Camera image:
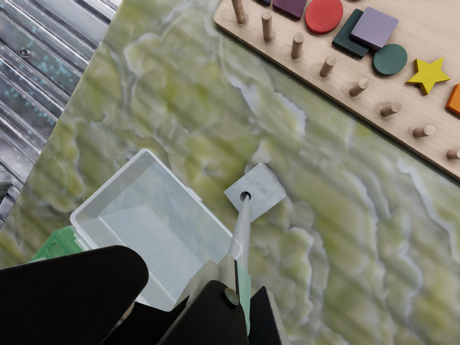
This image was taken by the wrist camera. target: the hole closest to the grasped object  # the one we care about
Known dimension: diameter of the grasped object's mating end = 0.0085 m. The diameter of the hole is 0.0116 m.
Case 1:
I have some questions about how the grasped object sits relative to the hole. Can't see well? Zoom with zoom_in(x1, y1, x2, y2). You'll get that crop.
zoom_in(200, 140, 300, 240)
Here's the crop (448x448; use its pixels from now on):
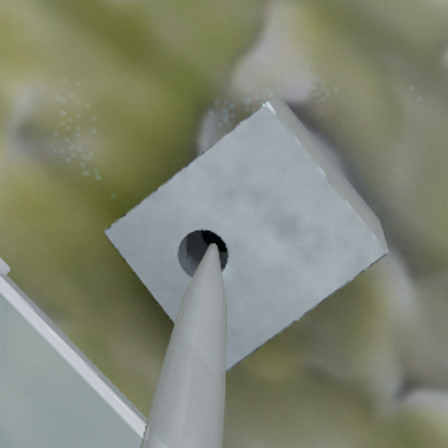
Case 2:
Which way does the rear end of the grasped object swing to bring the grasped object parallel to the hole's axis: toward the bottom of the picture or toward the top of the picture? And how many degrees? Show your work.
Leading end at (213, 247)
50 mm back along its center line: (200, 330)
If it were straight, that would be at (176, 293)
The difference has a component of 37.0 px toward the bottom of the picture
At about 5.72 px/mm, that's 37.0 / 5.72 = 6.5 mm
Its rear end leans asin(6.5 / 50) = 7° that way, so its leading end points toward the top of the picture
Answer: Up, 7°
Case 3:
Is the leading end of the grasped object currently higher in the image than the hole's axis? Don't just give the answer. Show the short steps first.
Leading end at (213, 247), hole at (202, 254)
Gap along the axis ≈ 5.4 mm
Pushed straight in, it lands at (216, 244)
Its miss has a component of 11.4 px toward the top of the picture
Scale that way ≈ 4.36 px/mm
Offset = 11.4 / 4.36 = 2.6 mm
Answer: Yes
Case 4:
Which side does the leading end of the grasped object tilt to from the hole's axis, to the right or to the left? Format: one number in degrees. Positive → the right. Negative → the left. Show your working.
Leading end at (213, 247)
50 mm back along its center line: (200, 330)
If it were straight, that would be at (176, 293)
The difference has a component of 23.3 px to the right
At about 5.73 px/mm, that's 23.3 / 5.73 = 4.1 mm
Its rear end leans asin(4.1 / 50) = 5° that way, so its leading end points to the left
Answer: -5
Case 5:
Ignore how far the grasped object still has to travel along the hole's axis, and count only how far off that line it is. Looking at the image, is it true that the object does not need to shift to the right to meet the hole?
Yes
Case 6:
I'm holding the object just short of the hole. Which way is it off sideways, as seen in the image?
Right.
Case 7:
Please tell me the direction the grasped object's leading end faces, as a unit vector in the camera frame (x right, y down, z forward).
[0.12, -0.19, 0.97]
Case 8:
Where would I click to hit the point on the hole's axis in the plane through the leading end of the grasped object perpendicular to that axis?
(199, 259)
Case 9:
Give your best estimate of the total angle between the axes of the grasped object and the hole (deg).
9°
